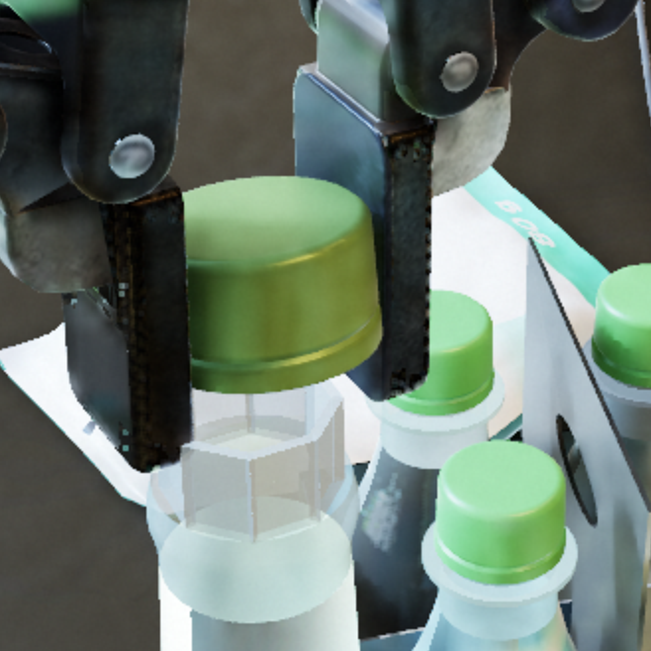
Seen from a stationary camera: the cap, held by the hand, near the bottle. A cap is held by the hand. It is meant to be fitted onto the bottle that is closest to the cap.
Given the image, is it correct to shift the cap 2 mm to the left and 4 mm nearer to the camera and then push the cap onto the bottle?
Not yet. Tilt the cap's top 3.6° to the right and 10.0° nearer to the camera, pivoting on its bottom. Then make that move, and guide it straight on.

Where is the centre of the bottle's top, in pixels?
[248, 401]

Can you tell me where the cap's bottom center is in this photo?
[266, 342]

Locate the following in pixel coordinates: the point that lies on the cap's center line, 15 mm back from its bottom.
[253, 224]

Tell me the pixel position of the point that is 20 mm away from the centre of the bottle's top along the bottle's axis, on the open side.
[241, 258]

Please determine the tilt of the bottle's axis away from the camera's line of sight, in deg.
53.3°

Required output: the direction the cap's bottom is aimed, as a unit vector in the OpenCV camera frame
[0.08, 0.91, 0.41]

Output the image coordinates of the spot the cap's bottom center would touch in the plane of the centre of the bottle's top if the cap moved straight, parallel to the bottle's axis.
[268, 379]

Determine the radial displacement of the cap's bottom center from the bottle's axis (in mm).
5 mm
